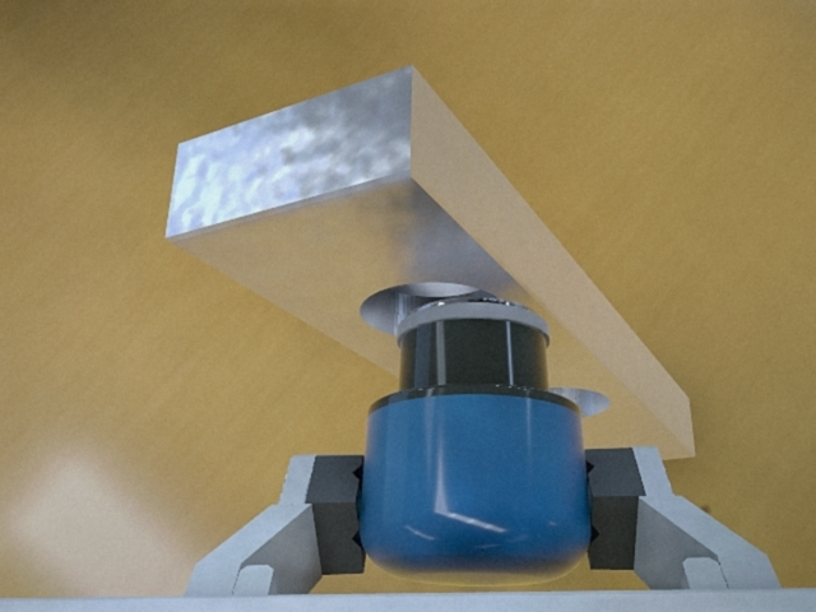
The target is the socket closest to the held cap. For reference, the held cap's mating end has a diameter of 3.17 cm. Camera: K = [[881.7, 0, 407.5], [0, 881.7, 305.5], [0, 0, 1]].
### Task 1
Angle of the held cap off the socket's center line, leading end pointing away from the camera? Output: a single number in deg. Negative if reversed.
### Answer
-1
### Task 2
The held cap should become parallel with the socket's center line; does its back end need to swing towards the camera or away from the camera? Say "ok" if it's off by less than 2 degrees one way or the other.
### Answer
ok
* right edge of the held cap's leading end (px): (543, 323)
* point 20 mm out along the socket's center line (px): (432, 399)
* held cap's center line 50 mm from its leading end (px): (474, 571)
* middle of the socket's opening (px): (433, 313)
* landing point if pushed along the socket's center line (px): (472, 296)
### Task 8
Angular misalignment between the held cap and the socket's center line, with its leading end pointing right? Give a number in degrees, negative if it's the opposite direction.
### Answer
0
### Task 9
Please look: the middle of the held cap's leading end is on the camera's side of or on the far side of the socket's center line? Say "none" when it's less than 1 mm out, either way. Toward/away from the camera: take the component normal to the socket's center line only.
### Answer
camera's side
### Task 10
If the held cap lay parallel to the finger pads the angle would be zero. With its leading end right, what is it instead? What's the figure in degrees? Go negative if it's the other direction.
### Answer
2
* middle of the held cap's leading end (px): (472, 323)
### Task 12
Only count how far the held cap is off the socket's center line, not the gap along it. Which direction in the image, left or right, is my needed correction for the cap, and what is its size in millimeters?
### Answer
Left, 9 mm
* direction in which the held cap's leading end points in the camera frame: [0.02, -0.93, 0.38]
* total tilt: 1 degree
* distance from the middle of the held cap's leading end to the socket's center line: 13 mm
